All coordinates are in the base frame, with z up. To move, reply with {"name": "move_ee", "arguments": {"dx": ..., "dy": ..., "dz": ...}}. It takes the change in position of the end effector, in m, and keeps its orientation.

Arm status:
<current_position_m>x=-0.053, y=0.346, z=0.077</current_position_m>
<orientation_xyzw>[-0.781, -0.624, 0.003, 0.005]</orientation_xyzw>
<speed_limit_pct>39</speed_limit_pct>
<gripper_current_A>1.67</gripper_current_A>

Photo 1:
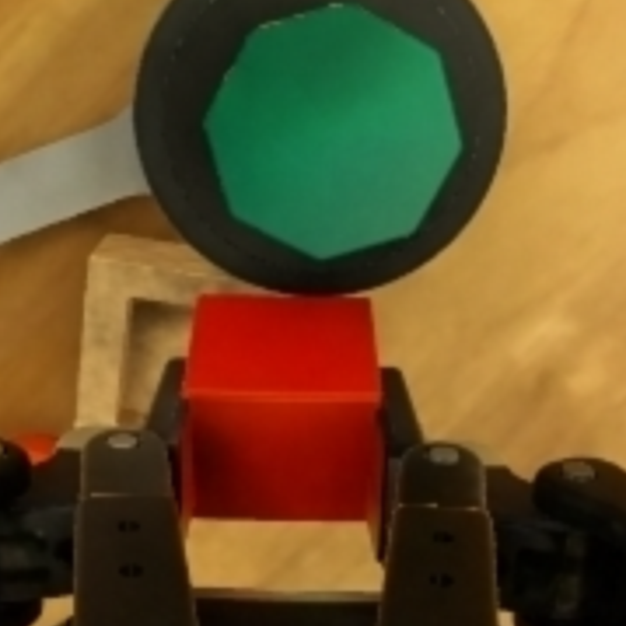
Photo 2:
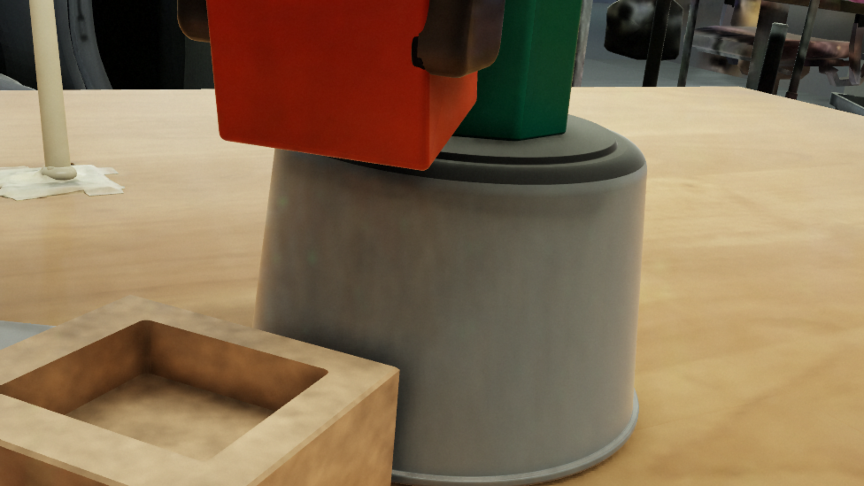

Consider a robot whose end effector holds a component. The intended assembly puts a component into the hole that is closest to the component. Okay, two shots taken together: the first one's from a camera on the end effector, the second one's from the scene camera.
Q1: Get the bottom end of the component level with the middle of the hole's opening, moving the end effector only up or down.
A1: {"name": "move_ee", "arguments": {"dx": 0.000, "dy": 0.000, "dz": -0.041}}
